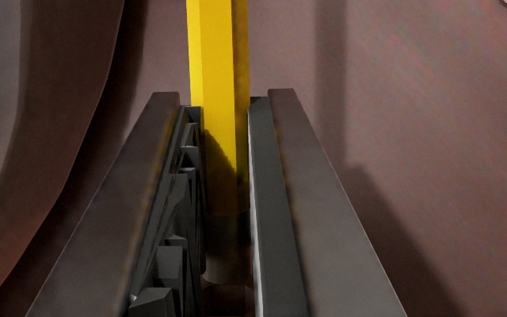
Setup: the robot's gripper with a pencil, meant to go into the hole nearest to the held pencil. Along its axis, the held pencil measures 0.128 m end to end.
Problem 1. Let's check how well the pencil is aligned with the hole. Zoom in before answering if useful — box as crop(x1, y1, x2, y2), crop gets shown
crop(90, 57, 350, 317)
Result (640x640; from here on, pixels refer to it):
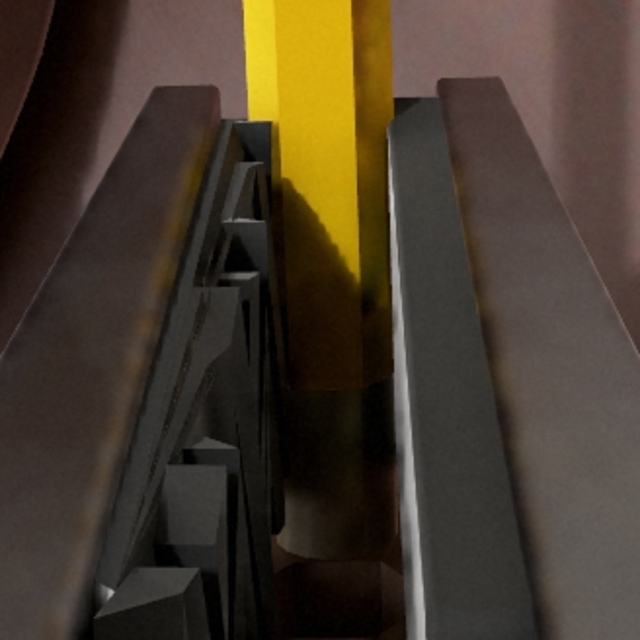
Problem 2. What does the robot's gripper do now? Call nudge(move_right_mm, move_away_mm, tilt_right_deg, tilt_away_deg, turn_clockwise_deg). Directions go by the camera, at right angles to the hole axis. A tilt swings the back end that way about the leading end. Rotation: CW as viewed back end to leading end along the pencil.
nudge(-0.4, -4.2, 0, -1, 0)
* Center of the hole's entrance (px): x=332, y=597
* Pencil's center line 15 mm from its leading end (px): x=327, y=286
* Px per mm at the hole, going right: 17.8
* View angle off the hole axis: 63°
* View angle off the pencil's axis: 67°
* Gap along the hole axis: 2.0 mm
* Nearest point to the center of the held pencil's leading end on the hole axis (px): x=331, y=565
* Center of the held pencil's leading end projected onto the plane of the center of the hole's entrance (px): x=338, y=564
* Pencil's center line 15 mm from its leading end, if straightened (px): x=329, y=286
